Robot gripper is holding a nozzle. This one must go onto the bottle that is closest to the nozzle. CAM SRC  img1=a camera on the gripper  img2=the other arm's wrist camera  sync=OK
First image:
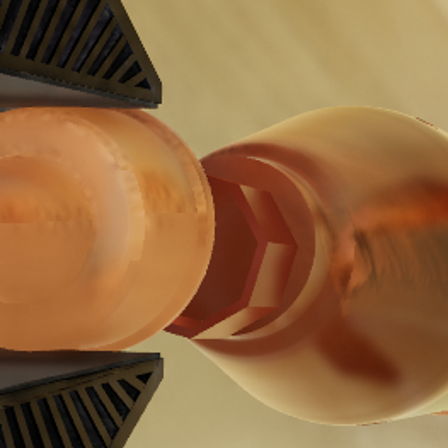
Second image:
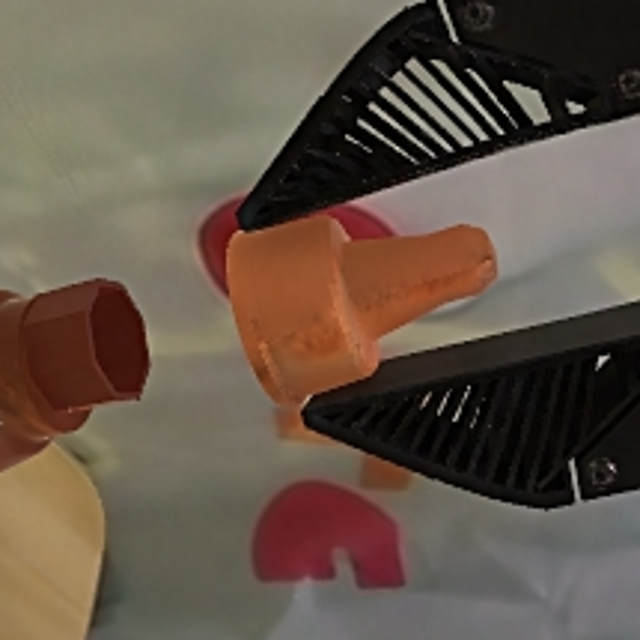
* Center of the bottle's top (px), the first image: (184, 252)
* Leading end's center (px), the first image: (95, 226)
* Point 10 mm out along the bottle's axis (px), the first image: (156, 248)
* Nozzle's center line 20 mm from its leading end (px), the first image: (13, 227)
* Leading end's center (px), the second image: (263, 319)
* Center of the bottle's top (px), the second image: (119, 339)
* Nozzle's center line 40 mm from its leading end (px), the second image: (481, 257)
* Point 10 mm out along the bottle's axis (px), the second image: (166, 329)
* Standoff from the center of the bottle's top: 29 mm
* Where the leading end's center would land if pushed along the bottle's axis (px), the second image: (122, 349)
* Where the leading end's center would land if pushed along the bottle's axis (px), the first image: (183, 239)
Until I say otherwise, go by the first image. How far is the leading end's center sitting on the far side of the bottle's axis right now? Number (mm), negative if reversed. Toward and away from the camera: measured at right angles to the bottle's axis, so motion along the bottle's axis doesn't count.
0
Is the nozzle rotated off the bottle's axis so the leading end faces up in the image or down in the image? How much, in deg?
Up, 4 degrees
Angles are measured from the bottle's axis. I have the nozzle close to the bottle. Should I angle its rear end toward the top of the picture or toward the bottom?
Top
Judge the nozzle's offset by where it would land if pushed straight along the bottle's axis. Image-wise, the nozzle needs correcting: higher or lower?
Lower
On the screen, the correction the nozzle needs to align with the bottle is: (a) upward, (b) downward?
(b) downward
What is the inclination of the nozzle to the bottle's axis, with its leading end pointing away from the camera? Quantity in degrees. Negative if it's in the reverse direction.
-1
